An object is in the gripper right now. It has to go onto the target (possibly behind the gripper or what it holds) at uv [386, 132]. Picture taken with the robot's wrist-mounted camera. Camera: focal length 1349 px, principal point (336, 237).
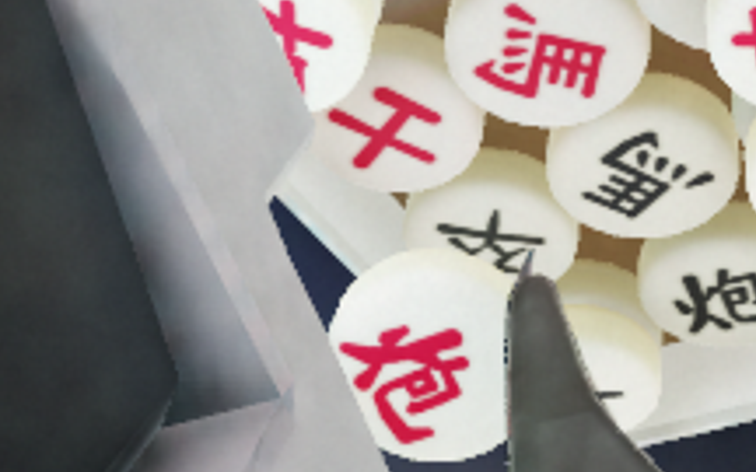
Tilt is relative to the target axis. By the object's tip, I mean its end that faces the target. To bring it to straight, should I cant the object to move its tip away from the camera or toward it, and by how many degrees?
Tip toward the camera, 27°

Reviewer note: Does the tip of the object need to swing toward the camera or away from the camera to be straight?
The tip needs to swing 27° toward the camera.

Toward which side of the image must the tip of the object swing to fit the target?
Left

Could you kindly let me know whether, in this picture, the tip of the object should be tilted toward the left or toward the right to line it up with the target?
The tip should be tilted toward the left.

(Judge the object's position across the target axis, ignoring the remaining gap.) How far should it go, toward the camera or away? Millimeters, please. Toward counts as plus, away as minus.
+4.5 mm

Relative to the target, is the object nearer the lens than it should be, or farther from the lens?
Farther
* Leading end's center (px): (437, 340)
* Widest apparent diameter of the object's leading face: 207 px
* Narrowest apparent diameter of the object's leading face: 185 px
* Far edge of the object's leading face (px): (418, 429)
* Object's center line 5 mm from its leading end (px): (433, 357)
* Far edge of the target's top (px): (378, 195)
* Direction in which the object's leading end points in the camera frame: [0.17, -0.35, 0.92]
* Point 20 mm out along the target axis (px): (366, 237)
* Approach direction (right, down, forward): [0.16, -0.74, 0.65]
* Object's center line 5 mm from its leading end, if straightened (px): (432, 372)
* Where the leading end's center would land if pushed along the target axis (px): (461, 167)
